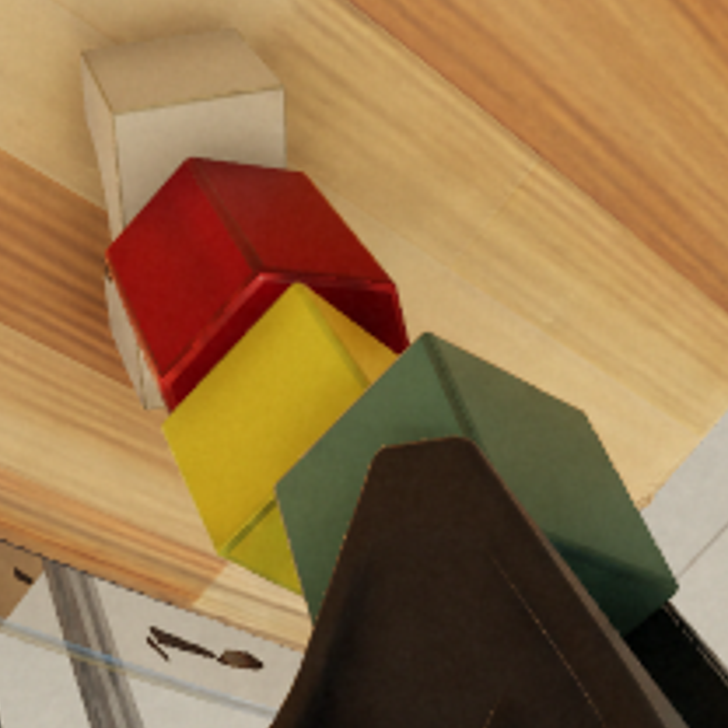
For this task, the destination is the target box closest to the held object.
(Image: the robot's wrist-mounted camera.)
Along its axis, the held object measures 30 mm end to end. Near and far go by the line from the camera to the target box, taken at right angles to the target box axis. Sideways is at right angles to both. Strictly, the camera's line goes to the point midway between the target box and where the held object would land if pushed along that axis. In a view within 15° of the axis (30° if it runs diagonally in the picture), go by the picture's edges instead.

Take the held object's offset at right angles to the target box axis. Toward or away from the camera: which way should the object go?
Away from the camera

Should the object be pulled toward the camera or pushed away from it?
pushed

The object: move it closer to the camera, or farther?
Farther

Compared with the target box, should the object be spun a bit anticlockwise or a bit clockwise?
clockwise

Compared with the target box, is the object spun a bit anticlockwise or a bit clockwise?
anticlockwise

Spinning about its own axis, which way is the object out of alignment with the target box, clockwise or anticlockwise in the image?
It's out anticlockwise.

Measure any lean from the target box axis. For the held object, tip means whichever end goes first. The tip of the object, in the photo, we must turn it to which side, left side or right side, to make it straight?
left

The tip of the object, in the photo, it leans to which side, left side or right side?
right

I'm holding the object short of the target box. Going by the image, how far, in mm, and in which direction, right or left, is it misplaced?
11.9 mm, right

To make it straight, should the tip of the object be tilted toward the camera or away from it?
The tip should be tilted 3° away from the camera.

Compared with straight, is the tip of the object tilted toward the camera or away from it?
The tip is tilted 3° toward the camera.

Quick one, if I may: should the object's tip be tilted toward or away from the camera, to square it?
Away
